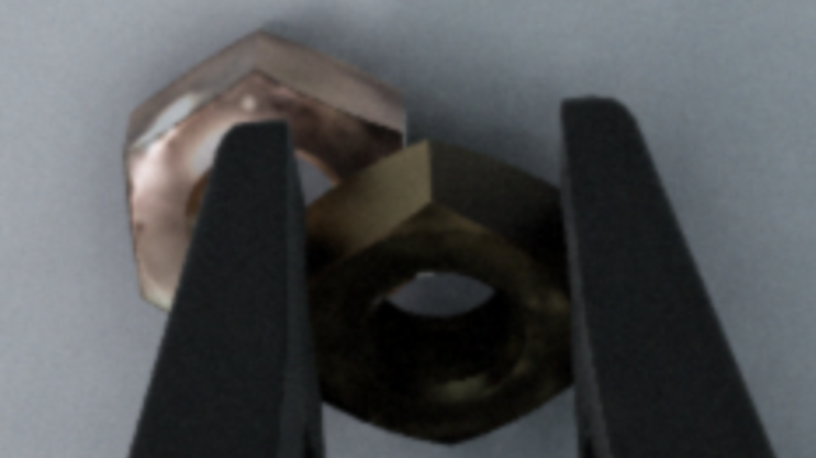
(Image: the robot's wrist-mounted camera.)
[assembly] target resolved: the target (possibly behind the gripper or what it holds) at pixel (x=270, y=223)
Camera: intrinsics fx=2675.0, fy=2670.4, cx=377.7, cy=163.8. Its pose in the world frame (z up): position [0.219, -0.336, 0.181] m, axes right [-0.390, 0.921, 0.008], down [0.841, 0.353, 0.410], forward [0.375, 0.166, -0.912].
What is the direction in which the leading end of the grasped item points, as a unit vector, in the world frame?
[-0.18, -0.08, -0.98]

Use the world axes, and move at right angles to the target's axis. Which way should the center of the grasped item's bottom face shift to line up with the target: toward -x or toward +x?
+x

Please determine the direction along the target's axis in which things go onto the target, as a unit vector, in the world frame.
[0.00, 0.00, -1.00]

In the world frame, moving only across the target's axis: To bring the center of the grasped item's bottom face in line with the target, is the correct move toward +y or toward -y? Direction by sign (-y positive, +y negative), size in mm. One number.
8.9

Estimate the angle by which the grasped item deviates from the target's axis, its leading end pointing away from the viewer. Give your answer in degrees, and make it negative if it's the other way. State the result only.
-12

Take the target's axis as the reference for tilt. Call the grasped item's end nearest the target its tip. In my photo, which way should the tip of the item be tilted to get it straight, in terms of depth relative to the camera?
Away from the camera

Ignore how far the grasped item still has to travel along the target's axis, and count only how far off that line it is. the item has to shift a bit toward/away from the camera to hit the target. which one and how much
toward, 0.7 mm

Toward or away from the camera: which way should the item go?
Toward the camera

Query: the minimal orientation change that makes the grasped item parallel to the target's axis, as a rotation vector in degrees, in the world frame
[5, -10, 0]

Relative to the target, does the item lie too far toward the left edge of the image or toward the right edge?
It lies too far toward the right edge.

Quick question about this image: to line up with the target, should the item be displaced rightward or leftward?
It should be displaced leftward.

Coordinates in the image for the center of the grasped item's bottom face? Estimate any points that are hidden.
[438, 255]

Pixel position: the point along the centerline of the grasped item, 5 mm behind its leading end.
[441, 311]

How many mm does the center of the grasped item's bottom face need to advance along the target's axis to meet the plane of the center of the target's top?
2.5 mm

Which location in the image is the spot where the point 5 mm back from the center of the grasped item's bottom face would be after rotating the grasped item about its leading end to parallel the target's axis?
[440, 295]

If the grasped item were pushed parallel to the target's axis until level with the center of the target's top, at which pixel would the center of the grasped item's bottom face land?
[436, 235]
